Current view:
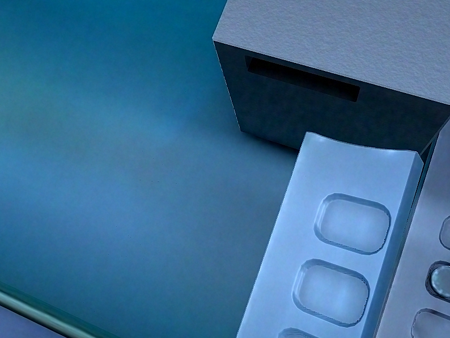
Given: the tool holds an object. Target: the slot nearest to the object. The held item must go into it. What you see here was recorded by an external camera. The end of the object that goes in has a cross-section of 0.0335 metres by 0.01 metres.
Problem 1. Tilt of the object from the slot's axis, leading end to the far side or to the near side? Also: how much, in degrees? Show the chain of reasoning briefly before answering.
If it were straight, the object would be seen about 73° from end-on
It's seen about 74° from end-on
Its rear end leans 74 - 73 = 1° to the far side, so its leading end points to the near side
Answer: near side, 1°

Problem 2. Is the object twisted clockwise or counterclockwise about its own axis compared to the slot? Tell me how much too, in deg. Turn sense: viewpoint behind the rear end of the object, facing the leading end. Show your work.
Across its leading end, its midline runs from [311, 136] to [421, 157]
Matched to the slot, that would run from [307, 129] to [421, 163]
So it's rolled about 21° counterclockwise
Answer: counterclockwise, 21°

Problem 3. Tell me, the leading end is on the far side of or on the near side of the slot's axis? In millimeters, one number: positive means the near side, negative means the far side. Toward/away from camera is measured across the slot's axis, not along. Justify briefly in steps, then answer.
Leading end at [362, 146], slot at [300, 78]
Gap along the axis ≈ 16.5 mm
Pushed straight in, it lands at [379, 96]
Its miss has a component of 5.3 px to the near side
Scale that way ≈ 1.18 px/mm
Offset = 5.3 / 1.18 = 4.5 mm
Answer: 4.5

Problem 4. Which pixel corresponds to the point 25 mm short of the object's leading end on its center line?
[337, 224]

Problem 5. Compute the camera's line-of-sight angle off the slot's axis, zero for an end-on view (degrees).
69°

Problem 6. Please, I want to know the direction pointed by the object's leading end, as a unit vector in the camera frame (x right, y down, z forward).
[0.36, -0.91, 0.19]

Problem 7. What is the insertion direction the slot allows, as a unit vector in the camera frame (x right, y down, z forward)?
[0.37, -0.91, 0.20]

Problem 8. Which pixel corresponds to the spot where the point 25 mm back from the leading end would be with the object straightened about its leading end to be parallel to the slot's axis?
[336, 224]
